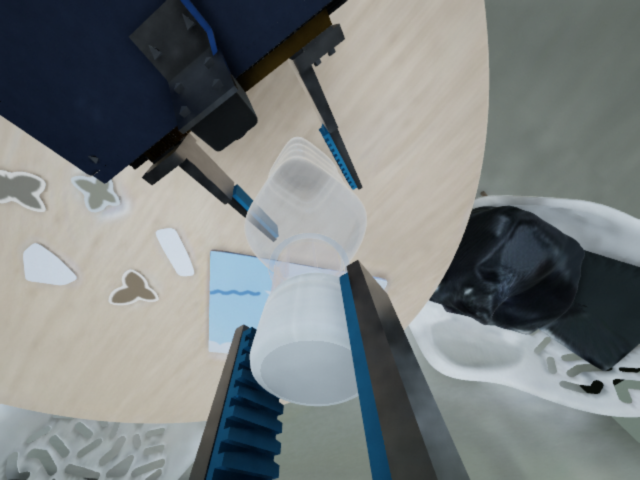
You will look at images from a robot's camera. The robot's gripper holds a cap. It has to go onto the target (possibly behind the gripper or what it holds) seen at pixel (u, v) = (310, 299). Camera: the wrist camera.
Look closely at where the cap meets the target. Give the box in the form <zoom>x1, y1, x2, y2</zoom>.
<zoom>210, 210, 410, 410</zoom>
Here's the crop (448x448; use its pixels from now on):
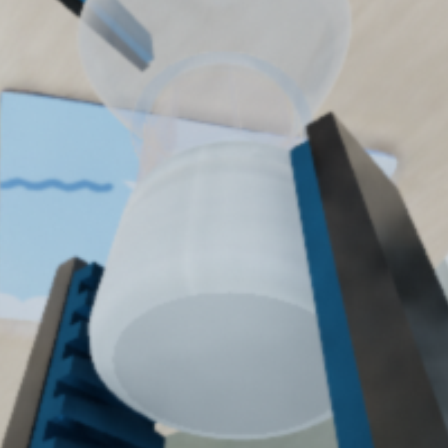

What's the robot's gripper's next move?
Swing the cap's rear end 6° right, pivoting on its leading end. Move the cap 1.8 mm left. Then slide it straight on.
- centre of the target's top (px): (226, 199)
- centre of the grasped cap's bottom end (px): (240, 222)
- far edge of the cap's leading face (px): (245, 294)
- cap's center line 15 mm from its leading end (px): (235, 315)
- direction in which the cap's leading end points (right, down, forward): [0.03, -0.48, 0.88]
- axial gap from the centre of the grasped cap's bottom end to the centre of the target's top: 5.0 mm
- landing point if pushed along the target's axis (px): (237, 198)
